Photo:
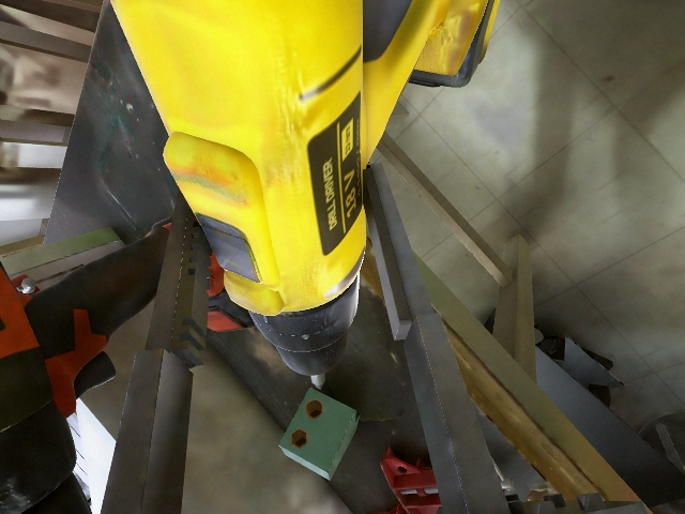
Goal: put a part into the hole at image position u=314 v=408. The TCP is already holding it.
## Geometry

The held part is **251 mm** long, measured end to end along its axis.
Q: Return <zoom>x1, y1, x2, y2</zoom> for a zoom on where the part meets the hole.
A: <zoom>280, 350, 390, 460</zoom>
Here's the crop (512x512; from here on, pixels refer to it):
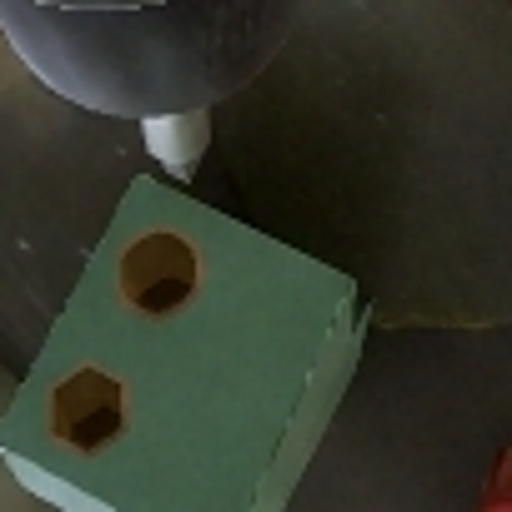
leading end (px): [186, 177]
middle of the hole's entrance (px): [158, 271]
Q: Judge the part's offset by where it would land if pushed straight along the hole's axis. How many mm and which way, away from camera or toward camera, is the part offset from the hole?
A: 5 mm toward the camera.
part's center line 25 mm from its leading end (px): [174, 117]
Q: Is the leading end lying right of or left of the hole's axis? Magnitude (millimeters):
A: 8 mm right
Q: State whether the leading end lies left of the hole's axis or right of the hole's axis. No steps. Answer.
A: right
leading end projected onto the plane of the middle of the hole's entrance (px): [206, 287]
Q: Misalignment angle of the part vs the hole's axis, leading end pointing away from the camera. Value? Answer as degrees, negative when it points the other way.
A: 0
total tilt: 1°
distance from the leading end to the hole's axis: 9 mm
